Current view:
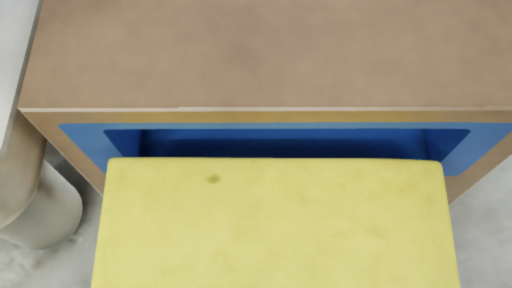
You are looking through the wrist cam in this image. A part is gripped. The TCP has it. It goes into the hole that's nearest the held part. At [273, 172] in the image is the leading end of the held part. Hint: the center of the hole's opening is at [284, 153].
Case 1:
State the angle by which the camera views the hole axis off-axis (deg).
66
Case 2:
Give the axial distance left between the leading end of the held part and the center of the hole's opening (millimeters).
2.1
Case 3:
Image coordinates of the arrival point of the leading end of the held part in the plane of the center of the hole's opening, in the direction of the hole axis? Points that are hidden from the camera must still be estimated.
[272, 164]
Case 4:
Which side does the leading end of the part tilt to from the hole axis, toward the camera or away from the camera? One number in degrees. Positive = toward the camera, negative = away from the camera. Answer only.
+1
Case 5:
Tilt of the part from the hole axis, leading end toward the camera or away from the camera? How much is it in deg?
1° toward
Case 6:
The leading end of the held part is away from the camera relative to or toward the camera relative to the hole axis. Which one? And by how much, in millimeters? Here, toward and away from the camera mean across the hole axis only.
6.0 mm away
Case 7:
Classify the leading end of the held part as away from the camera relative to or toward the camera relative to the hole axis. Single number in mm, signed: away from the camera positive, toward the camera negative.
+6.0
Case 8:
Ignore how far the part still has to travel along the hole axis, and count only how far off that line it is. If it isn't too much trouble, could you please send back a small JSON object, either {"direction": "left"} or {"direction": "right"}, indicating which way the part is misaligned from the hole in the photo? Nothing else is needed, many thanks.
{"direction": "left"}
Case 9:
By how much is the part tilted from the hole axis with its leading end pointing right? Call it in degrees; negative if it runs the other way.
0
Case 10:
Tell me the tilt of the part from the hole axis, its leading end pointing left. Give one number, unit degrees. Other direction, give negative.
0
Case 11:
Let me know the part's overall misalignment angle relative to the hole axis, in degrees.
1
